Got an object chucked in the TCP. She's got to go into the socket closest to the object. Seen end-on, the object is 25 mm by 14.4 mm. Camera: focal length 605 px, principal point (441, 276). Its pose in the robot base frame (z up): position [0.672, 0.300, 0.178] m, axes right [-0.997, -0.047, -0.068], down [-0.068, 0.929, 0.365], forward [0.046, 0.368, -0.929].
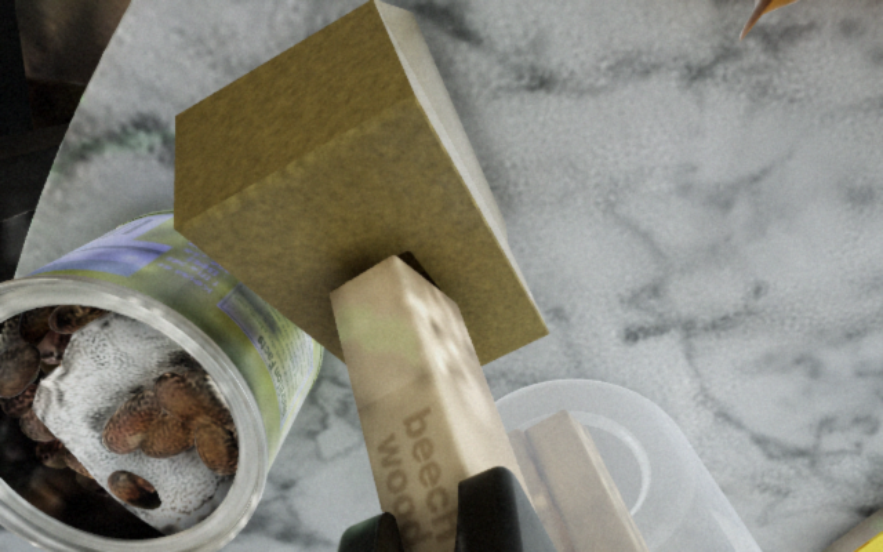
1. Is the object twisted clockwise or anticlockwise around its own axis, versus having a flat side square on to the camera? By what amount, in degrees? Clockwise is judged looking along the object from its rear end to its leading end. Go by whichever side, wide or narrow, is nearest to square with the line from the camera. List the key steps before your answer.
Across its leading end, its midline runs from (366, 315) to (428, 279)
Square to the camera, that would run from (360, 309) to (433, 286)
So it's rolled about 23° anticlockwise
So: 23° anticlockwise

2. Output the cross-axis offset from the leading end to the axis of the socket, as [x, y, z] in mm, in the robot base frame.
[-1.2, 5.9, -3.6]

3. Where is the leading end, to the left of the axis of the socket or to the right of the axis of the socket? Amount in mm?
0.3 mm left

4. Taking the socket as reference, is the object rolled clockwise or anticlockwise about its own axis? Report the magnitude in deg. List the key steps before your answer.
Across its leading end, its midline runs from (366, 315) to (428, 279)
Matched to the socket, that would run from (364, 314) to (430, 281)
So it's rolled about 7° anticlockwise
So: 7° anticlockwise

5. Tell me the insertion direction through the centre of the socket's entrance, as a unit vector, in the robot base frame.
[0.34, -0.44, -0.83]

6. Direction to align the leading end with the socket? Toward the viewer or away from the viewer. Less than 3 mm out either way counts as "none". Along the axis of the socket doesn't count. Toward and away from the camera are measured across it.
Away

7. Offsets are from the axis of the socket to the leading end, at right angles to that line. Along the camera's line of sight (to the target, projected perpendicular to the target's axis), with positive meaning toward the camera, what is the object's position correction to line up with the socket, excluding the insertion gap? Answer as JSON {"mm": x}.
{"mm": -7.0}

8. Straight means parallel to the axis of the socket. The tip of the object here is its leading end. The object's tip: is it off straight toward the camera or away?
Toward, by 6°.

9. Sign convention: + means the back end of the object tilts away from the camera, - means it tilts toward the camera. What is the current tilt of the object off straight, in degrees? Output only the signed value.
+6
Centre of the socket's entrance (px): (401, 306)
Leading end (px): (396, 297)
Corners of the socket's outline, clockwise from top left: (328, 291), (409, 249), (463, 319), (394, 353)
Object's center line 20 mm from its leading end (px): (426, 391)
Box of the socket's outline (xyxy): [328, 249, 463, 353]
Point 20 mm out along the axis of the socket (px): (426, 391)
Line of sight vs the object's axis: 58°
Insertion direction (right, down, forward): [-0.27, -0.73, 0.63]
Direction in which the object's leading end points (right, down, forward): [-0.29, -0.79, 0.54]
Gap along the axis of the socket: 3.0 mm
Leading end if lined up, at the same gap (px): (404, 318)
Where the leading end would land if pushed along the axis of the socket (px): (393, 285)
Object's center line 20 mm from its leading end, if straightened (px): (423, 387)
